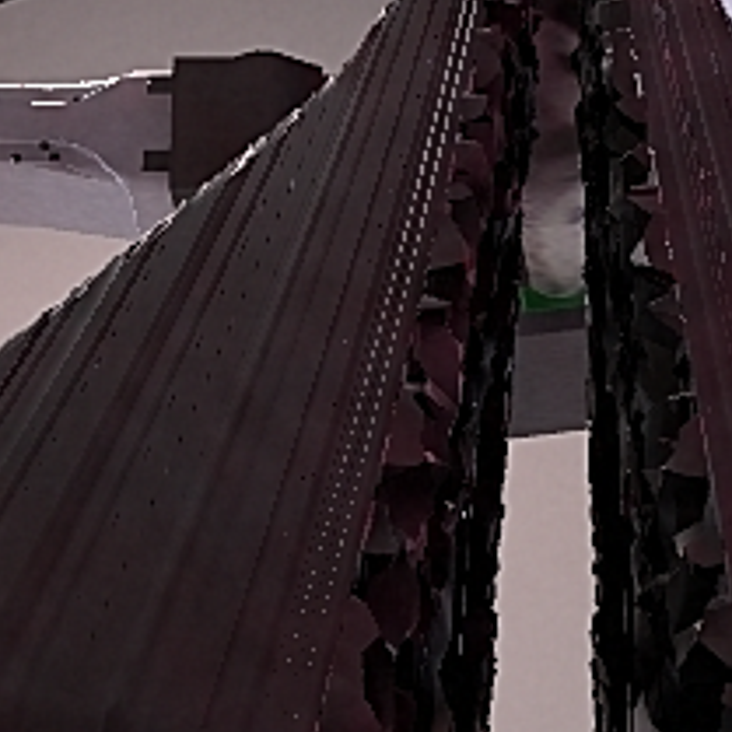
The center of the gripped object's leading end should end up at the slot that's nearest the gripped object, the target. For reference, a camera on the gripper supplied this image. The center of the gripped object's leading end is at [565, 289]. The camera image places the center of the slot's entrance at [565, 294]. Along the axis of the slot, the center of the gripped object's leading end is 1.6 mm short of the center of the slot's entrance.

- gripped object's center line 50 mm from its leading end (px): [556, 105]
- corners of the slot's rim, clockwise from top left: [522, 288], [603, 278], [608, 300], [527, 310]
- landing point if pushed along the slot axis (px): [564, 294]
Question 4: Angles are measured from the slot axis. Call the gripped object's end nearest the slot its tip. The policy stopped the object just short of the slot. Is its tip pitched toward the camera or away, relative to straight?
Its tip is pitched away from the camera.
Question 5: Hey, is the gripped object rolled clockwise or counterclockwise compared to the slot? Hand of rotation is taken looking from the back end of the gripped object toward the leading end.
clockwise
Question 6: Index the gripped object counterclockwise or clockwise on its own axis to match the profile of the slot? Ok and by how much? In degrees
counterclockwise, 9°
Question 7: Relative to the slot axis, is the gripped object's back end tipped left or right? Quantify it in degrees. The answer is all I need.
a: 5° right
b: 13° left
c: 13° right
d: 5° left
d
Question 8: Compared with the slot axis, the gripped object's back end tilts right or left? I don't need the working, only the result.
left
